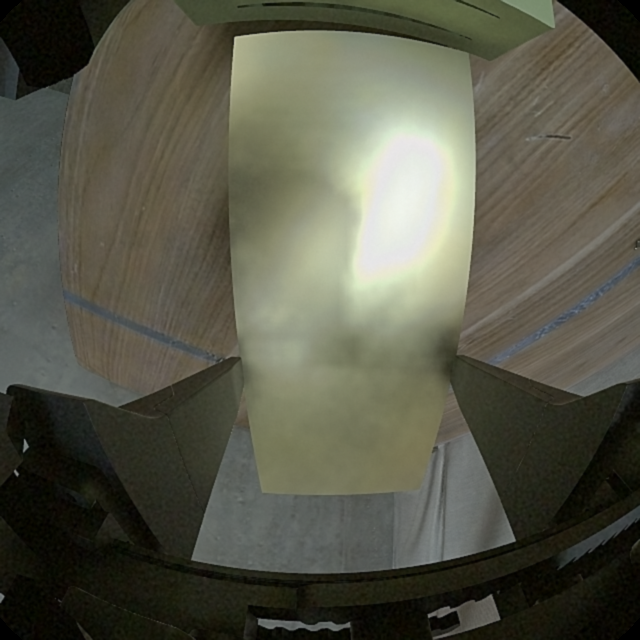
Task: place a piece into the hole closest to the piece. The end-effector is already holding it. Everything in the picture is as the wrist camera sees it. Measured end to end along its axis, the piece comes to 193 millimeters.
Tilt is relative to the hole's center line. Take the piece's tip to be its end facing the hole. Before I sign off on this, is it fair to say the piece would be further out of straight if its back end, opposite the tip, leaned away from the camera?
No

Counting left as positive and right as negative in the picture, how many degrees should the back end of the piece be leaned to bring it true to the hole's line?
6°

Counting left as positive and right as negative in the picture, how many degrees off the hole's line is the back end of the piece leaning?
-6°
